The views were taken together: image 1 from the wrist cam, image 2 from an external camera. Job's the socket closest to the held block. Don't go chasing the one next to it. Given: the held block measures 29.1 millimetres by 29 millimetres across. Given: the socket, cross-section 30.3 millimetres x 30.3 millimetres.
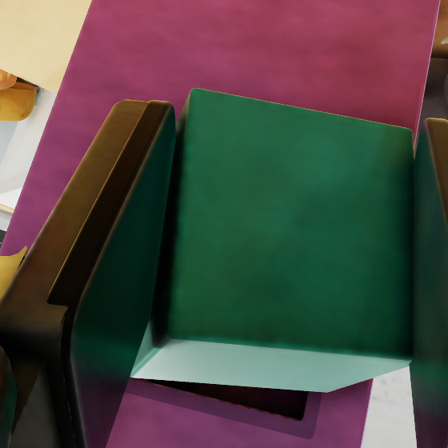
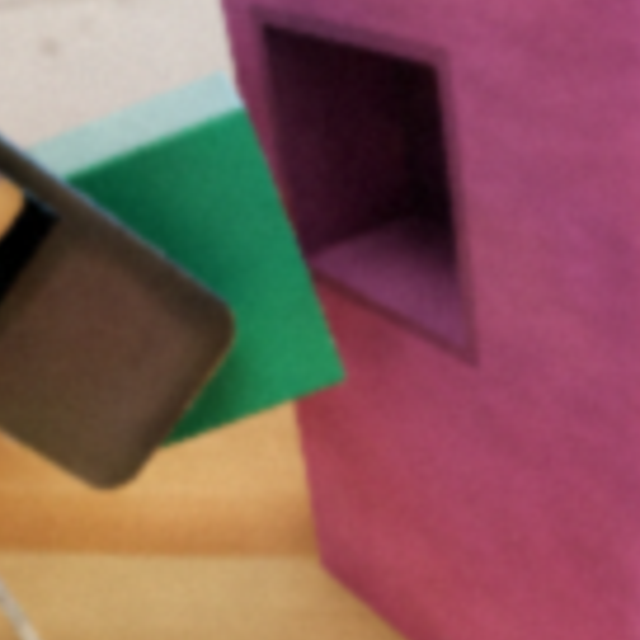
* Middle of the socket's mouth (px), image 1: (230, 299)
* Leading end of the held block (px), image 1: (237, 283)
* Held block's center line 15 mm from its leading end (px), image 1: (268, 254)
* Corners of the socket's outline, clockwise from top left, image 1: (167, 192), (342, 226), (302, 422), (113, 374)
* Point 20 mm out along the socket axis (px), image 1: (202, 275)
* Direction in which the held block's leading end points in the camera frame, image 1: [-0.32, 0.42, 0.85]
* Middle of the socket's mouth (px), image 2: (360, 177)
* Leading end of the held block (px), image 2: (282, 212)
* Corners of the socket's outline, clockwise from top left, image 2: (261, 22), (436, 65), (465, 347), (302, 261)
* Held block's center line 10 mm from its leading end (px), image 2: (193, 246)
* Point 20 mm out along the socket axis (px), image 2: (201, 242)
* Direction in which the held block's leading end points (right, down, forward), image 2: [0.93, -0.36, -0.09]
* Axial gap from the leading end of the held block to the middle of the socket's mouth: 9 mm
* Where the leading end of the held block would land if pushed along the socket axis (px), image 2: (349, 184)
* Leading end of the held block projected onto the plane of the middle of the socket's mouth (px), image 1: (246, 293)
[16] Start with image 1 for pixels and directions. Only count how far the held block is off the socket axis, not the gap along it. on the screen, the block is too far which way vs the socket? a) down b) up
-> b
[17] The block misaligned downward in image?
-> No
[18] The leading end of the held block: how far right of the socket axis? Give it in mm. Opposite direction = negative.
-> 3
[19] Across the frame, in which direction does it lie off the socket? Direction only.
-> right
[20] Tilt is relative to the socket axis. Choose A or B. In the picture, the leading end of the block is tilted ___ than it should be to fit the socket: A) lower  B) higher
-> A
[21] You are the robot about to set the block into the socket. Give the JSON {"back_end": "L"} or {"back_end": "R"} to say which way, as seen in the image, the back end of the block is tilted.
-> {"back_end": "R"}
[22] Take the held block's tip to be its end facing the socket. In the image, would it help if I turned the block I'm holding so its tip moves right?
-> Yes
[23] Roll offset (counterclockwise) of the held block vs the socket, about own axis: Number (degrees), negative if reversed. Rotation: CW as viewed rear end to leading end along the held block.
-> 11
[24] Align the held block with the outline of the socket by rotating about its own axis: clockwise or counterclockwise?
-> Clockwise
